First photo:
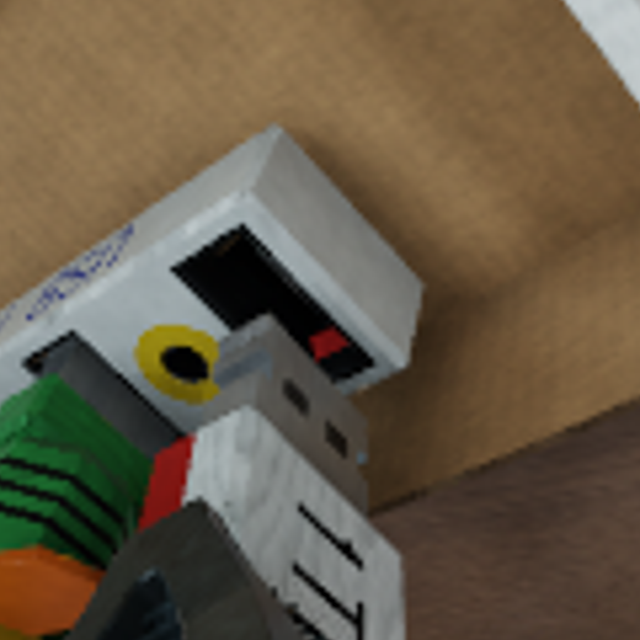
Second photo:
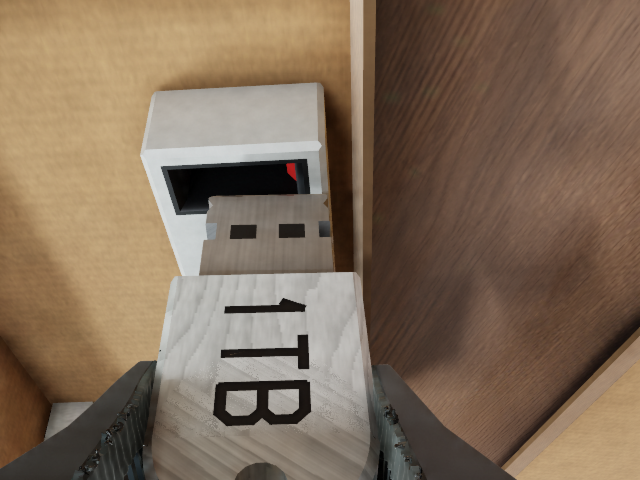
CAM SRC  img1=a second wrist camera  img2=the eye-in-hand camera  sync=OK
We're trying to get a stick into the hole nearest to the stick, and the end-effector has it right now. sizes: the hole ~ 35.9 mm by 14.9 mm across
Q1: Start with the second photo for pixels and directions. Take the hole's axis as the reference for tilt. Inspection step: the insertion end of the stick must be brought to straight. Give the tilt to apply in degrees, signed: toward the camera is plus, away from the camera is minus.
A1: 11°
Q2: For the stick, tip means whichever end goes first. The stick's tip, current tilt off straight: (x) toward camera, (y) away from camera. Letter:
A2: y
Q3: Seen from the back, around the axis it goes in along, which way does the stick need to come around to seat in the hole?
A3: Counterclockwise
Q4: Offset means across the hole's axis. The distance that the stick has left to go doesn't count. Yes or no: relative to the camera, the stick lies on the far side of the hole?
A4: No
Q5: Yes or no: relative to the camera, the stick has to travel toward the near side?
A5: No
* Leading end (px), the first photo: (294, 377)
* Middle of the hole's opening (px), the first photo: (273, 317)
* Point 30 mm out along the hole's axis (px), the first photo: (235, 416)
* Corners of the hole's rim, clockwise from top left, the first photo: (181, 271), (241, 233), (364, 361), (302, 392)
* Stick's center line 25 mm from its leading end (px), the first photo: (287, 457)
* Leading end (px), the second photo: (269, 209)
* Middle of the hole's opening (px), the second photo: (238, 188)
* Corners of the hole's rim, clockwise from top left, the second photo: (168, 170), (300, 163), (305, 204), (181, 210)
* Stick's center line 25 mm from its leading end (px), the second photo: (268, 266)
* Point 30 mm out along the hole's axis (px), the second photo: (233, 267)
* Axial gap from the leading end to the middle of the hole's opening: 9.9 mm
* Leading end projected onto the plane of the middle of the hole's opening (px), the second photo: (270, 185)
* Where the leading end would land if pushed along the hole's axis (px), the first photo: (305, 346)
